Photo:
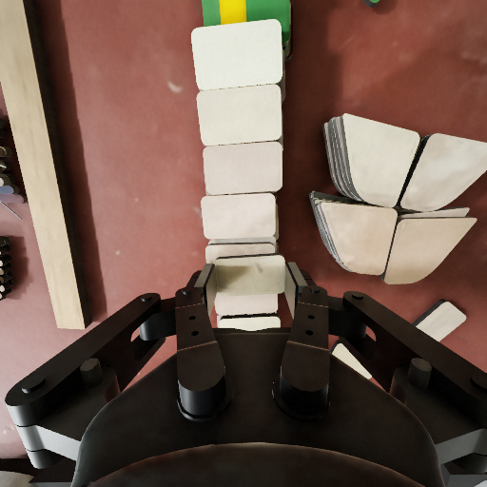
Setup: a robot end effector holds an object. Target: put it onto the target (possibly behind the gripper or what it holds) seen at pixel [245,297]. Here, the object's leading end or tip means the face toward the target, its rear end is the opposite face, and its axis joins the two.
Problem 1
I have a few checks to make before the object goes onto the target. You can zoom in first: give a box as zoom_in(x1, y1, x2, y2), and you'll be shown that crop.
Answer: zoom_in(150, 180, 330, 360)
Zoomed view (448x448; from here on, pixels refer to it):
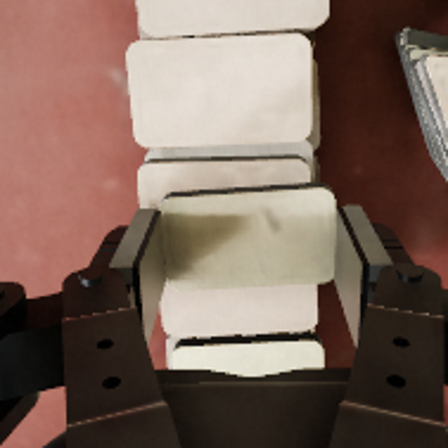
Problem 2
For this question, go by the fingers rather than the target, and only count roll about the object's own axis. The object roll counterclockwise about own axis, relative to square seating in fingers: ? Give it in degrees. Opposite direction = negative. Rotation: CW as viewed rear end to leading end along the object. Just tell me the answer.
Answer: 3
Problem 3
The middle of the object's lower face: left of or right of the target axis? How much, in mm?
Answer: 3 mm right
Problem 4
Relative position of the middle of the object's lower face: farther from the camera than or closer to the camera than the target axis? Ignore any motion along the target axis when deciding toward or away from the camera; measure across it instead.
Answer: closer
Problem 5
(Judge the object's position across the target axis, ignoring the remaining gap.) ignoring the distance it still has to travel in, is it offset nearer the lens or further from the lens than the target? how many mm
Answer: nearer the lens, 22 mm
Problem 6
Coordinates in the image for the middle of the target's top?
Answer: (238, 293)
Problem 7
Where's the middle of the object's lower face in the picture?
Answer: (248, 234)
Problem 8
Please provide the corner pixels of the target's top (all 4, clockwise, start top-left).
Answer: (153, 254), (316, 244), (319, 330), (164, 339)
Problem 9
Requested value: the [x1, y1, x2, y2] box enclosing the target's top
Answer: [153, 244, 319, 339]
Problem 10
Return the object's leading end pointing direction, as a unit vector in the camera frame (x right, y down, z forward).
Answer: [0.02, -0.31, 0.95]
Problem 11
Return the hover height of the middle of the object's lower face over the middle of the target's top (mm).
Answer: 5
